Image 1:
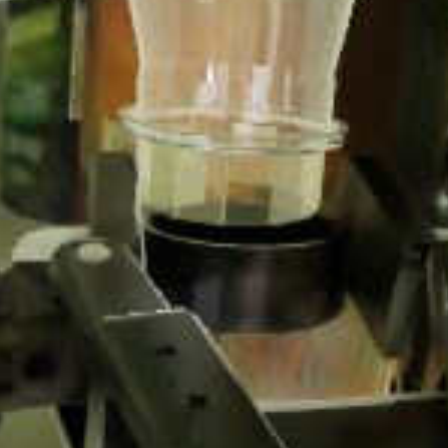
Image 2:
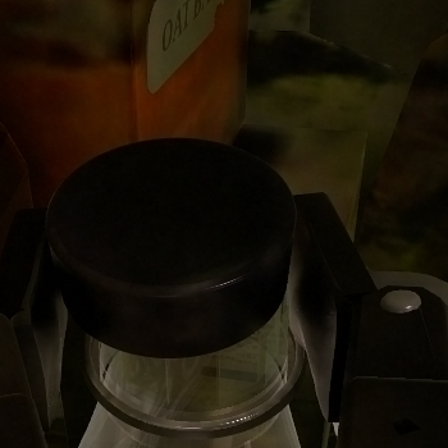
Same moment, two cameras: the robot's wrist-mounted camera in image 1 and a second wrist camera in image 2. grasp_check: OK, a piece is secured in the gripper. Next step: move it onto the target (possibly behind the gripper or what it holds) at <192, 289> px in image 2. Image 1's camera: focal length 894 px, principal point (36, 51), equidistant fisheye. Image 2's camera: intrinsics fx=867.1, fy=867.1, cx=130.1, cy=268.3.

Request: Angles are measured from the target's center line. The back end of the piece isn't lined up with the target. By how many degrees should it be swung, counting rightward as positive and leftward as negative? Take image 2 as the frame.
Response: +2°
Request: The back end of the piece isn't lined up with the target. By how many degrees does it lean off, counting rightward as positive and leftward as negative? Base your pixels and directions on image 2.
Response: -2°
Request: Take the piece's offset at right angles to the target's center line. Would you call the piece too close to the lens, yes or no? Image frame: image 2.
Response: Yes
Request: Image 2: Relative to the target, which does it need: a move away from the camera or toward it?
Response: away
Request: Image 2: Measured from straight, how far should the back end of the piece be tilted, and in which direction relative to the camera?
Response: 3°, away from the camera
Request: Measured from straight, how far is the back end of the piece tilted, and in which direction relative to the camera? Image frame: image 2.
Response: 3°, toward the camera
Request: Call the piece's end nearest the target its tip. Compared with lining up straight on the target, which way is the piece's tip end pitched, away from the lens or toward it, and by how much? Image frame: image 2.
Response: Away from the lens, 3°
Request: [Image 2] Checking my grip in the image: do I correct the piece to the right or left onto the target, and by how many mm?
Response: Right, 3.3 mm
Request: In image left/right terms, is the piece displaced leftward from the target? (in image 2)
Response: Yes
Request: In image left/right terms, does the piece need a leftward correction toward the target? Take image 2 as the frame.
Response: No
